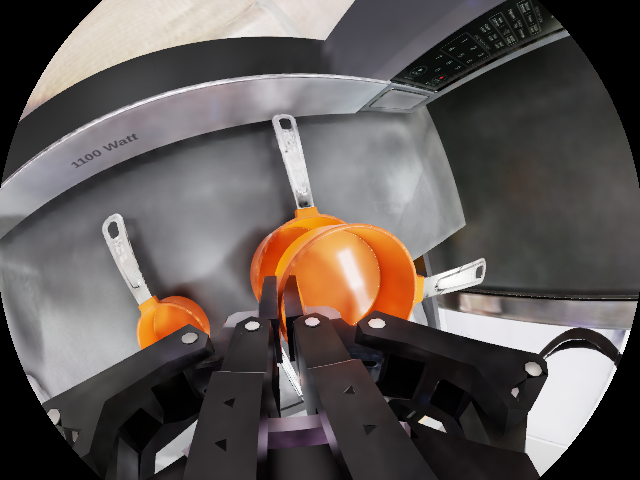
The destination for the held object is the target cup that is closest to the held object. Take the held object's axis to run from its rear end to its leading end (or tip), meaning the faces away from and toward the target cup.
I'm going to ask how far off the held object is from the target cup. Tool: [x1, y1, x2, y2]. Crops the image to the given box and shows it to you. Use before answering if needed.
[180, 180, 390, 390]
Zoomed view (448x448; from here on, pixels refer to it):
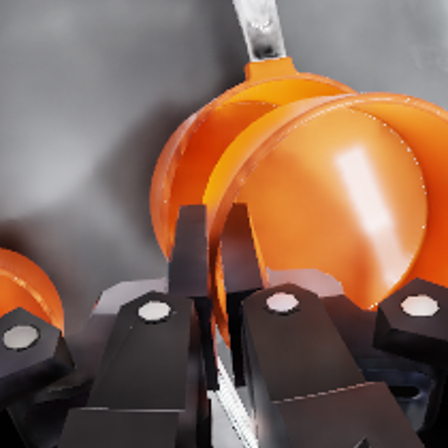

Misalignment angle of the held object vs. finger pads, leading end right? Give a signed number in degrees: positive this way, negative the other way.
-5

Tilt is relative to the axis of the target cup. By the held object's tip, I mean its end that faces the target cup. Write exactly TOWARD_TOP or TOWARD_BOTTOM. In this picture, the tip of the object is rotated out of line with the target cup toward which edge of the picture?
TOWARD_TOP

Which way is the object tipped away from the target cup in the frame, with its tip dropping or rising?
rising

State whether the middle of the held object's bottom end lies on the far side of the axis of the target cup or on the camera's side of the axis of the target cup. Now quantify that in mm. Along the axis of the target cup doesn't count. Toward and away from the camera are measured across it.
0.6 mm to the camera's side

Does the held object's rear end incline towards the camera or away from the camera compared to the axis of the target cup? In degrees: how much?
6 degrees towards

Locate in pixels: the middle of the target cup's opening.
(302, 211)

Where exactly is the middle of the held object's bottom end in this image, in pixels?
(324, 221)

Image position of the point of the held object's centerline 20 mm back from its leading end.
(352, 243)

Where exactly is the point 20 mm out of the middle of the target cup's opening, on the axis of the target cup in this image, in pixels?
(332, 218)

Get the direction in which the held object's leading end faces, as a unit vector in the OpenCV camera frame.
[-0.28, -0.09, 0.96]

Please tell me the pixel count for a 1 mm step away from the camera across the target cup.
2.9

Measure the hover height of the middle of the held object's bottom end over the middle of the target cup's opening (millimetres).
17.0

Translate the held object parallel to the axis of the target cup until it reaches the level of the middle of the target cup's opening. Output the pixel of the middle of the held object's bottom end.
(299, 215)

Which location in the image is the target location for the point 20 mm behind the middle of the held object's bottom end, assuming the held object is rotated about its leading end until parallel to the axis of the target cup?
(362, 231)
